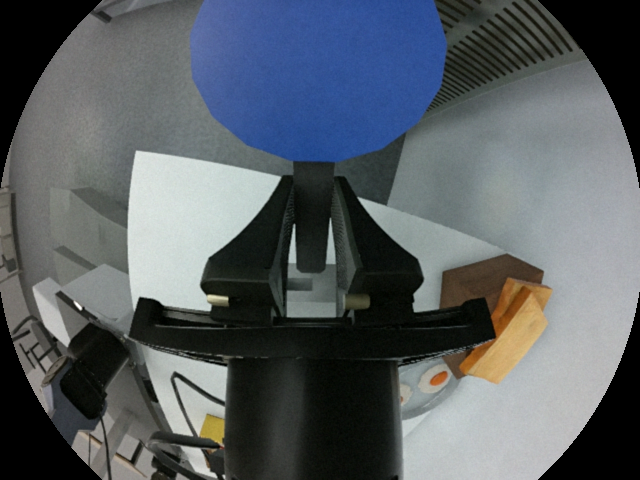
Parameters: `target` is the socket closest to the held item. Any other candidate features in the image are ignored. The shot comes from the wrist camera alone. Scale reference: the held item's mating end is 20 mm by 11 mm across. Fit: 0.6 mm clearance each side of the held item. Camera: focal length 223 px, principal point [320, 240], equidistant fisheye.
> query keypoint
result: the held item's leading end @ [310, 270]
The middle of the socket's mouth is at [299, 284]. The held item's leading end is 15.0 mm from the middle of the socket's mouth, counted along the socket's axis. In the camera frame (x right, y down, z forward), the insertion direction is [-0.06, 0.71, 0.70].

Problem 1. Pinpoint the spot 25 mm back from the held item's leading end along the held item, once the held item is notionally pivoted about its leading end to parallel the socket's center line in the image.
[312, 247]
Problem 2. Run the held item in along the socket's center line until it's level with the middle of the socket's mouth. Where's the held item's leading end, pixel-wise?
[310, 282]
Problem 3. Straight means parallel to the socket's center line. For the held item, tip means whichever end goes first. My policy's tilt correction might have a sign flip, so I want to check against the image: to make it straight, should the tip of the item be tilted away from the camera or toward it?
The tip should be tilted away from the camera.
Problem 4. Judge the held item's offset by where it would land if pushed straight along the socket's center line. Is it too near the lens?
No
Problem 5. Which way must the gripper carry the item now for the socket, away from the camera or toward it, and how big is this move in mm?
Toward the camera, 2 mm.
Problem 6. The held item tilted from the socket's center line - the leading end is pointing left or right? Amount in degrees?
1° right
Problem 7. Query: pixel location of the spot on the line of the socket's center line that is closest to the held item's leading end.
[299, 272]
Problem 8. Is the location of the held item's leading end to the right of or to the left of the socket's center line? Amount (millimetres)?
8 mm right
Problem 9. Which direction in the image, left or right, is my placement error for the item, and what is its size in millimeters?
Right, 8 mm
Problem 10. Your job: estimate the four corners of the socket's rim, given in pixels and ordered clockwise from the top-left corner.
[286, 277], [313, 278], [313, 291], [285, 290]
